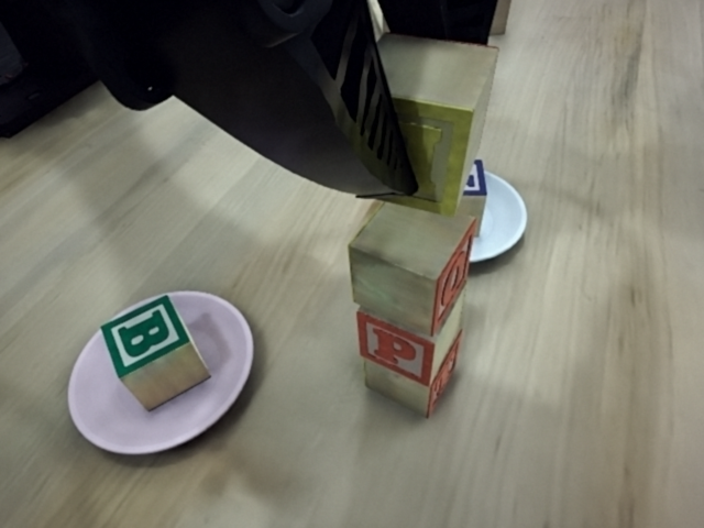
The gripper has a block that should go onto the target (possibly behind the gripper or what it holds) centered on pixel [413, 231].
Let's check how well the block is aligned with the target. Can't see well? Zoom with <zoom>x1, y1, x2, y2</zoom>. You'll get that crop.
<zoom>250, 0, 640, 390</zoom>
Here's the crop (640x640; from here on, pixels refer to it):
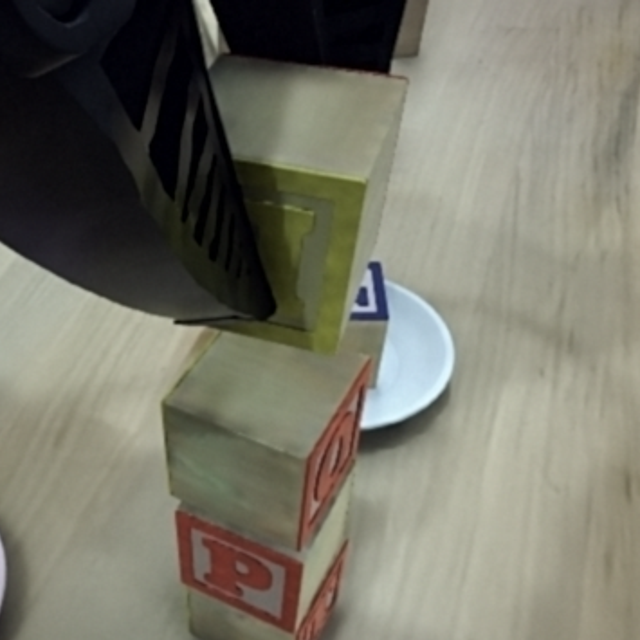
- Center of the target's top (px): (268, 379)
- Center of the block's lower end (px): (270, 278)
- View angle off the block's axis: 53 degrees
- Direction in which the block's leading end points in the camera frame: [0.03, 0.66, 0.75]
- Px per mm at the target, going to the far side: 3.8
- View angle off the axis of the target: 45 degrees
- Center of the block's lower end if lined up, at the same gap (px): (273, 280)
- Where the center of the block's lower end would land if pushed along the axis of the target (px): (265, 377)
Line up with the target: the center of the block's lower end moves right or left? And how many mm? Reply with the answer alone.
Right, 0.5 mm
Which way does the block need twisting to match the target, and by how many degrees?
Clockwise, 10°
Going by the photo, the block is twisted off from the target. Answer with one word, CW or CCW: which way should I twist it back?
CW
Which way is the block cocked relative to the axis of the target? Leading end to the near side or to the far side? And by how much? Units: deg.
0 degrees
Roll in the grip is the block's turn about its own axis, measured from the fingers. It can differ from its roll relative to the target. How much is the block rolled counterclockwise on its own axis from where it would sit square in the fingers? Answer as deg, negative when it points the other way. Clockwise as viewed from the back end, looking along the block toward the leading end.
+7
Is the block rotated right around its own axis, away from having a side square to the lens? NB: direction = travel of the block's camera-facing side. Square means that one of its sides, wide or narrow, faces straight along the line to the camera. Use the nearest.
No
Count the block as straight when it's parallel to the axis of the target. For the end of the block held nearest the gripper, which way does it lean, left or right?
right
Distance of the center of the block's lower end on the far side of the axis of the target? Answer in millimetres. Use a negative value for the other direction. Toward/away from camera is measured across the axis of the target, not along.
+0.3
